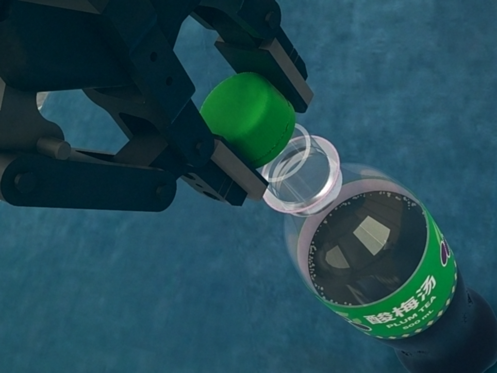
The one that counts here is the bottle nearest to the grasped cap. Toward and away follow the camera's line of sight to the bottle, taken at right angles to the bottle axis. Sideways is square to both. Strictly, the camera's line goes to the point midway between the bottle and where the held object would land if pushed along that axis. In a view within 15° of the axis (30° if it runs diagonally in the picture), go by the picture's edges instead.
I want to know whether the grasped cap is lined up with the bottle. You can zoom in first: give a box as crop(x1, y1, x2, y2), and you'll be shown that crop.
crop(180, 50, 340, 210)
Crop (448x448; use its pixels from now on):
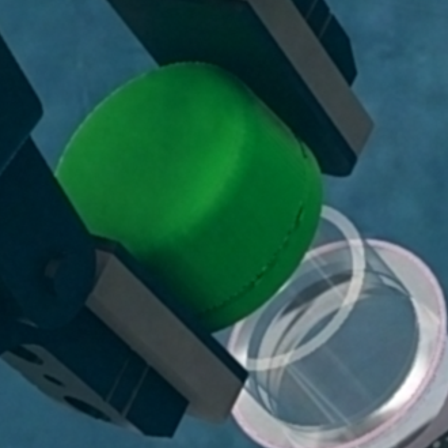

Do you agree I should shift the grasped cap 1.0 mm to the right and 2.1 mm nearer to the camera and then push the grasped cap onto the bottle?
No. Tilt the grasped cap's rear end 3 deg to the right and 4 deg nearer to the camera, pivoting on its lower end. Then make that move, and push it straight on.

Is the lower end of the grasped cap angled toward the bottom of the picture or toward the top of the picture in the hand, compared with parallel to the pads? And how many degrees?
0 deg
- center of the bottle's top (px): (276, 284)
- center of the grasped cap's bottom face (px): (218, 231)
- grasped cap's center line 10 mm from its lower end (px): (174, 189)
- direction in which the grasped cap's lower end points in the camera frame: [0.54, 0.46, 0.70]
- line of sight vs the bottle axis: 42 deg
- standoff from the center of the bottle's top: 12.3 mm
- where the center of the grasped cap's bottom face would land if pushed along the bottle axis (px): (262, 280)
